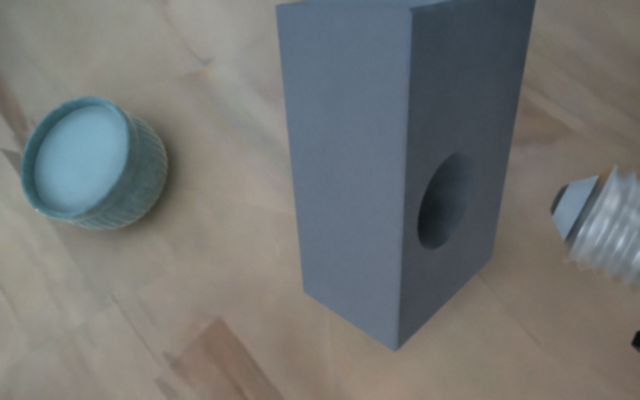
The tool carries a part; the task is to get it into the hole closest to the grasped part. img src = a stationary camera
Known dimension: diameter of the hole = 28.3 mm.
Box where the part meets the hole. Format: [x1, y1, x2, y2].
[320, 0, 640, 320]
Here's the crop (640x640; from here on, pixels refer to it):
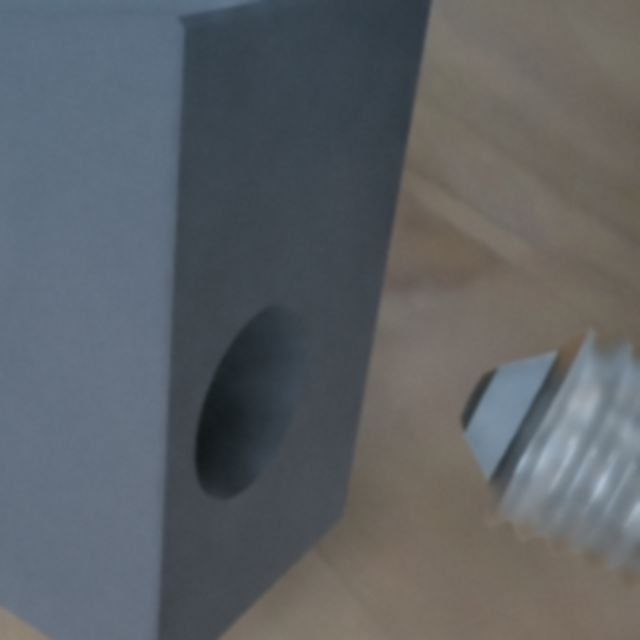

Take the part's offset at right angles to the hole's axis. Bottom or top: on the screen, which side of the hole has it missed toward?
top

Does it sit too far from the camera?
Yes.

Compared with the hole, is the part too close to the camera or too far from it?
Too far

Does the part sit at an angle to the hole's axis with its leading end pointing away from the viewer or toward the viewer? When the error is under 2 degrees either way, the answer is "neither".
toward

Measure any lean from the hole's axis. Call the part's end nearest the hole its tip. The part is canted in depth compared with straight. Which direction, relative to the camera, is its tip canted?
Toward the camera

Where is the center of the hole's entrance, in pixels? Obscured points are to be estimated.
(254, 404)

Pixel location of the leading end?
(469, 396)

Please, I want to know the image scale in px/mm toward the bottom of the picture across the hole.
7.3

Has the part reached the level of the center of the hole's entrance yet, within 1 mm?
no

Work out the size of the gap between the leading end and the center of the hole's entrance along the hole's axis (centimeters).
2.4 cm

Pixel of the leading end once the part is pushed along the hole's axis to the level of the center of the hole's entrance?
(290, 343)

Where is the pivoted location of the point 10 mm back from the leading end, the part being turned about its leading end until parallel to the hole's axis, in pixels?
(562, 422)
